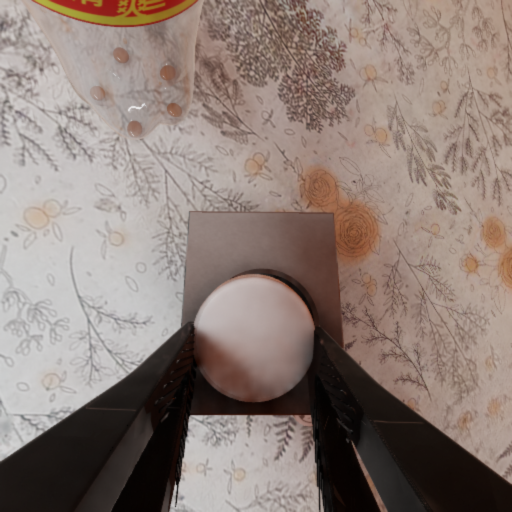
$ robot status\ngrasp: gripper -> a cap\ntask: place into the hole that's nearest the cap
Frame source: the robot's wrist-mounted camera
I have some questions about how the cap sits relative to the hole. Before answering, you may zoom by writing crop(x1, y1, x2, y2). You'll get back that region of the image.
crop(110, 220, 360, 470)
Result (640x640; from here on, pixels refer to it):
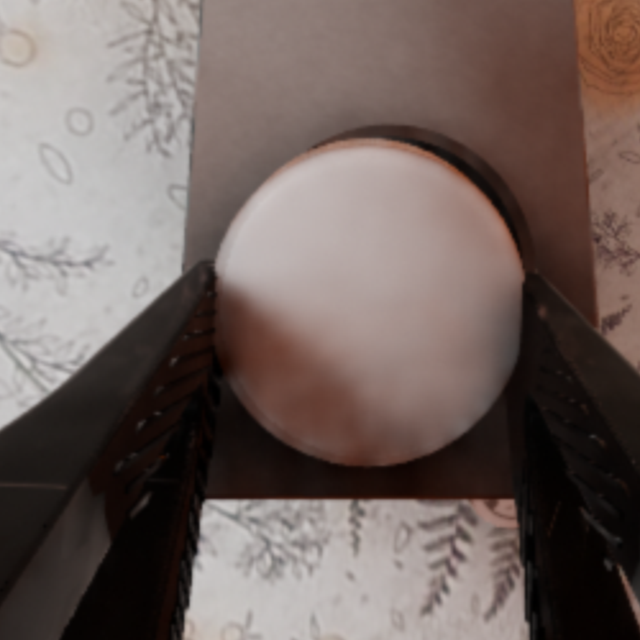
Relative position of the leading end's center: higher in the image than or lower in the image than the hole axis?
lower
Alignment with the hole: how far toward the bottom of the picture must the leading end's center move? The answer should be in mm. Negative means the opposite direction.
-2
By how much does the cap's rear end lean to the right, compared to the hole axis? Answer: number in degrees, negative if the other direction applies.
-0.3
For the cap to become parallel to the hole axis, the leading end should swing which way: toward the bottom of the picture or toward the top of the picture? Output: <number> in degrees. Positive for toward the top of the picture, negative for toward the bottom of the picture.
-12.9
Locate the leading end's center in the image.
x=367, y=281
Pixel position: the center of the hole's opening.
x=391, y=266
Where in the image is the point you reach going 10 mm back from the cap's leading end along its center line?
x=368, y=298
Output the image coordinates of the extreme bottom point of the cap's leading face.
x=367, y=427
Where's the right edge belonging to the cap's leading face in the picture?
x=510, y=282
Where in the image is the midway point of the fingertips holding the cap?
x=367, y=303
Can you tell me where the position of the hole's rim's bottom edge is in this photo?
x=392, y=423
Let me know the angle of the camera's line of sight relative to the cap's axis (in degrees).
11.3°
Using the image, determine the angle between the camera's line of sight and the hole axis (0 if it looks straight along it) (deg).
3.7°
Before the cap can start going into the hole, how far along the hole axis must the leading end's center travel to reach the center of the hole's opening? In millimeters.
Can't tell exactly when looking along the axis: about 0 to 11 mm. A look from the side would settle it.
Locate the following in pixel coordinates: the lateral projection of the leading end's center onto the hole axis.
x=392, y=264
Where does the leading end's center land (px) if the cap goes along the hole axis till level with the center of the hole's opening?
x=367, y=282
